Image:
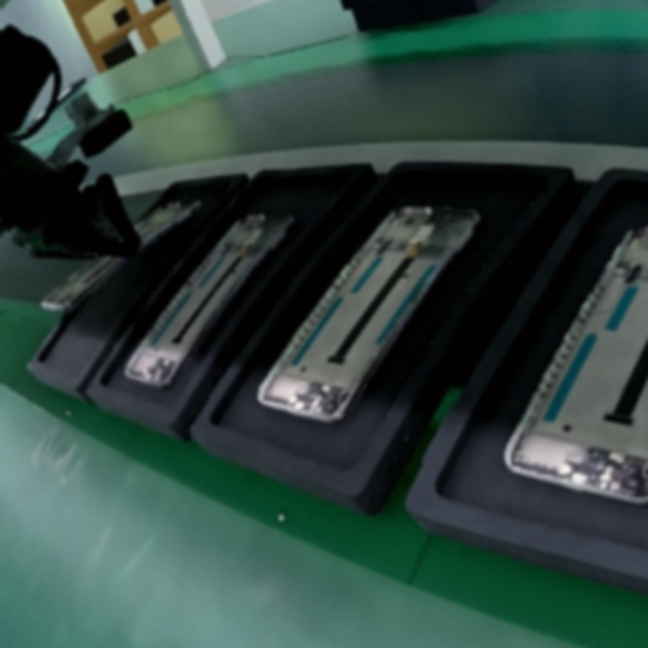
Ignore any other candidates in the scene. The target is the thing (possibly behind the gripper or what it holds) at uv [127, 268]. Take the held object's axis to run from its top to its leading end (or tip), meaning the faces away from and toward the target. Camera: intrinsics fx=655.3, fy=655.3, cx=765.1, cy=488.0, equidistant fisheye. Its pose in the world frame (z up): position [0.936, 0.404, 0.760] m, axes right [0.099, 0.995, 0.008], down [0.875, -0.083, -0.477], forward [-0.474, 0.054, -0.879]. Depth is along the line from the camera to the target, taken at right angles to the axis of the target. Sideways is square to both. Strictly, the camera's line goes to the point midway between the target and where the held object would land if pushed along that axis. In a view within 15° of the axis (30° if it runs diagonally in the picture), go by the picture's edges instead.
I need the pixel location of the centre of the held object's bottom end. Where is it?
[121, 255]
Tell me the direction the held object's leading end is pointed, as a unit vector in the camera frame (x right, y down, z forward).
[-0.07, 0.67, 0.74]
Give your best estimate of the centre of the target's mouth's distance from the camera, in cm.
72.0 cm
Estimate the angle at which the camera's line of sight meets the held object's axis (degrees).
77°
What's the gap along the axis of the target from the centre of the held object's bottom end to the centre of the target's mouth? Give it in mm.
21.9 mm
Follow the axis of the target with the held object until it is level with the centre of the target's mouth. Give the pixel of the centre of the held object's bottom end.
[133, 271]
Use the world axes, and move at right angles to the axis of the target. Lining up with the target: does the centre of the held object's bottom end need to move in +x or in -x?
-x
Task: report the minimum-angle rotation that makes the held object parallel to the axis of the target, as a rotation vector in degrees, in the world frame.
[5, 13, 0]
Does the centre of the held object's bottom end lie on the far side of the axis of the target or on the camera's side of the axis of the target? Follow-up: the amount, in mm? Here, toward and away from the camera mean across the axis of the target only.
Hard to tell from this view: probably between 45.0 mm to the camera's side and 19.0 mm to the camera's side. A closer look or another angle would help.
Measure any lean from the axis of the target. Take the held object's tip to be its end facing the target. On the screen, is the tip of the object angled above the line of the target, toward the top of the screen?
No
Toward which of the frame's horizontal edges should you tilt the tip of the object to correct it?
Toward the top edge
